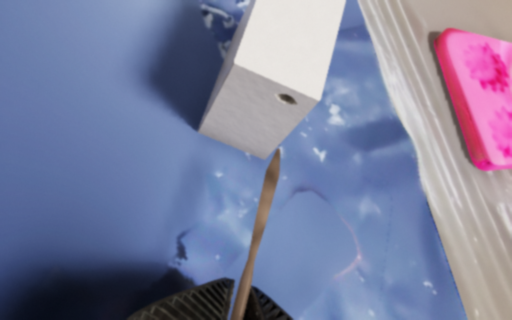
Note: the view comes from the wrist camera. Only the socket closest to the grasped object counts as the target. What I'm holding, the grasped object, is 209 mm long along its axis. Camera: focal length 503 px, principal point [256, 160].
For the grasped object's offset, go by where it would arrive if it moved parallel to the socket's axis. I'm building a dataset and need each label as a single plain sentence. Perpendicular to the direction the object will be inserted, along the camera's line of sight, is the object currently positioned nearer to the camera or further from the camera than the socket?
It is positioned further from the camera.

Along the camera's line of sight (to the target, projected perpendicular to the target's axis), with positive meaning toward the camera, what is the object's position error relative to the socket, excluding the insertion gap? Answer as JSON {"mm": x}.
{"mm": -13}

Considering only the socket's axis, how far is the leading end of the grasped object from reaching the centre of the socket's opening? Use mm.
13 mm

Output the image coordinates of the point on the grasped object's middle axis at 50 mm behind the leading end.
[246, 280]

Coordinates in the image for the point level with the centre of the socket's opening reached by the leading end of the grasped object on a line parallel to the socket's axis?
[287, 119]

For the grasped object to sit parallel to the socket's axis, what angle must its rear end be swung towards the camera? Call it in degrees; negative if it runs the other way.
-1

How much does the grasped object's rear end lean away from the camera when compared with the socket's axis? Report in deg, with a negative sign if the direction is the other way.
-1

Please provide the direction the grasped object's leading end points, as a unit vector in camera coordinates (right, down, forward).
[0.23, -0.86, 0.46]

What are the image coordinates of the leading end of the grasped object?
[278, 148]

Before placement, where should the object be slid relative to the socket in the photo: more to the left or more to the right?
It should be slid more to the left.

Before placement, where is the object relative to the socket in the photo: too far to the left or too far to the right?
It's too far to the right.

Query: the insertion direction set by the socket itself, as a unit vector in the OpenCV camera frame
[0.26, -0.86, 0.44]

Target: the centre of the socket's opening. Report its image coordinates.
[286, 99]

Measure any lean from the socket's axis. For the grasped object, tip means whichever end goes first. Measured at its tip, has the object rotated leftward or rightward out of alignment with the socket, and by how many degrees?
Leftward, 2°

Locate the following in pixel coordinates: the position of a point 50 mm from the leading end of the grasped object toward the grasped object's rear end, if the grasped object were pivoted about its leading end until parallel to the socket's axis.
[241, 279]
